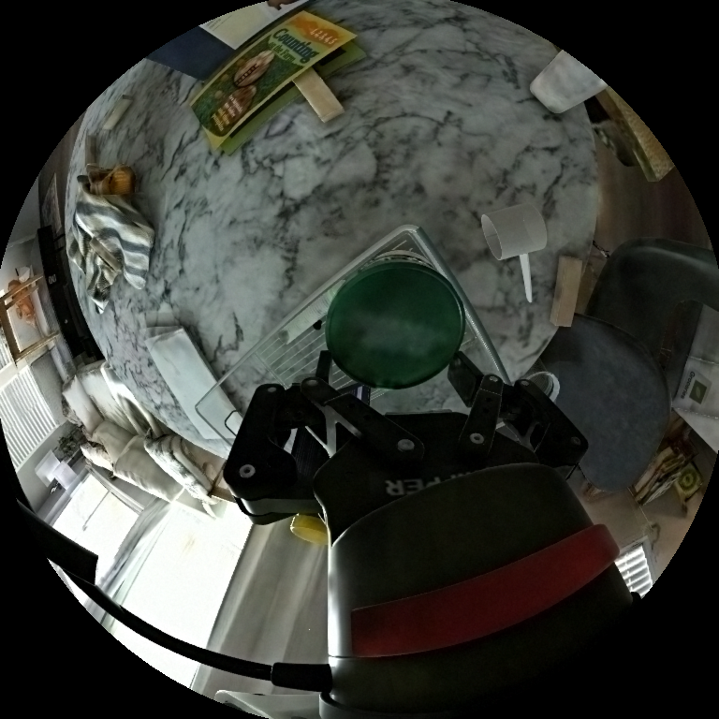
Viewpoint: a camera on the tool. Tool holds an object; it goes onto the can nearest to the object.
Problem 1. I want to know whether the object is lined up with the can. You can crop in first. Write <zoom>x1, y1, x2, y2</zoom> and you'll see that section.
<zoom>290, 210, 550, 470</zoom>
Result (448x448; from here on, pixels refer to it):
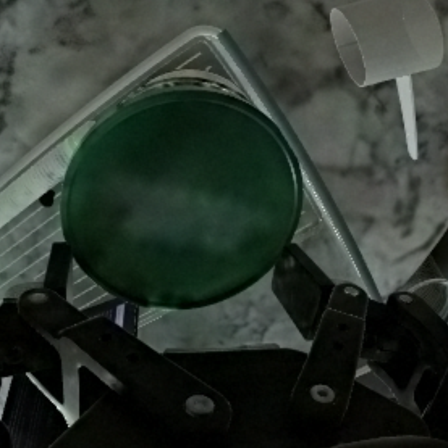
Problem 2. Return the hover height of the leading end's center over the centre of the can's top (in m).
0.045
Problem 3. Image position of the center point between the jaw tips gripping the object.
(173, 253)
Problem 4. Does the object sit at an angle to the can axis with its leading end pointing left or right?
Left
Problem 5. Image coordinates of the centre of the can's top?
(187, 172)
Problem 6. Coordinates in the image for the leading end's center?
(183, 207)
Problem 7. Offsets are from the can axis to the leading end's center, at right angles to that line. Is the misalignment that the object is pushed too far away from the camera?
No
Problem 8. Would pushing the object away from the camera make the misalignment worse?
No
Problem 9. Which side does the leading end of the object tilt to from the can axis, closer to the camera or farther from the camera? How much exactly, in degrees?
5.0° closer
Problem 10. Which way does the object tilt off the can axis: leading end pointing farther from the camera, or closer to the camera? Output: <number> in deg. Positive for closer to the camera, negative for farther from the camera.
5.0
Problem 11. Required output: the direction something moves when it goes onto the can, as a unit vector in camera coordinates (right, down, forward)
[0.17, -0.48, 0.86]
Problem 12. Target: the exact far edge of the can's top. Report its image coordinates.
(177, 256)
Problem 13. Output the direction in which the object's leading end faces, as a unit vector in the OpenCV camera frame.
[-0.04, -0.57, 0.82]
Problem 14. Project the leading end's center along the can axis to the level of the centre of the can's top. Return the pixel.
(187, 168)
